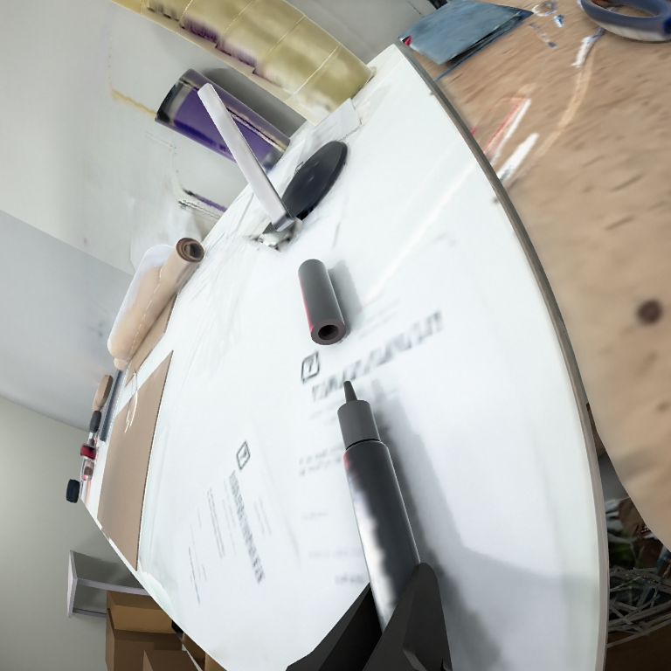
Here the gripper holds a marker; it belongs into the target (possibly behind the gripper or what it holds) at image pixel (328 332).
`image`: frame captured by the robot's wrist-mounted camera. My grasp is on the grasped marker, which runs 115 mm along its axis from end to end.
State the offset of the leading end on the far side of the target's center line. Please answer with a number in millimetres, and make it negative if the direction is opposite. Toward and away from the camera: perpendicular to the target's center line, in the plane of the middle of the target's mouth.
-2
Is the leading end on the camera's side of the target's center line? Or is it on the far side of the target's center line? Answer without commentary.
camera's side
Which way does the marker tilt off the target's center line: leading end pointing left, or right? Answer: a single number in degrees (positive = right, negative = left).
1
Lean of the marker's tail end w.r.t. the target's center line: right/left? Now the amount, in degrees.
left, 1°
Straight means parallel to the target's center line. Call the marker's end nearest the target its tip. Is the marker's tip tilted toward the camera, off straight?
No.
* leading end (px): (347, 382)
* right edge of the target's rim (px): (338, 329)
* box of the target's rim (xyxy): [318, 324, 338, 340]
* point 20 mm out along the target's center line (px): (338, 368)
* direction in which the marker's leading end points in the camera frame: [-0.17, -0.67, 0.72]
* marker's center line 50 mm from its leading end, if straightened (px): (385, 515)
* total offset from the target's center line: 3 mm
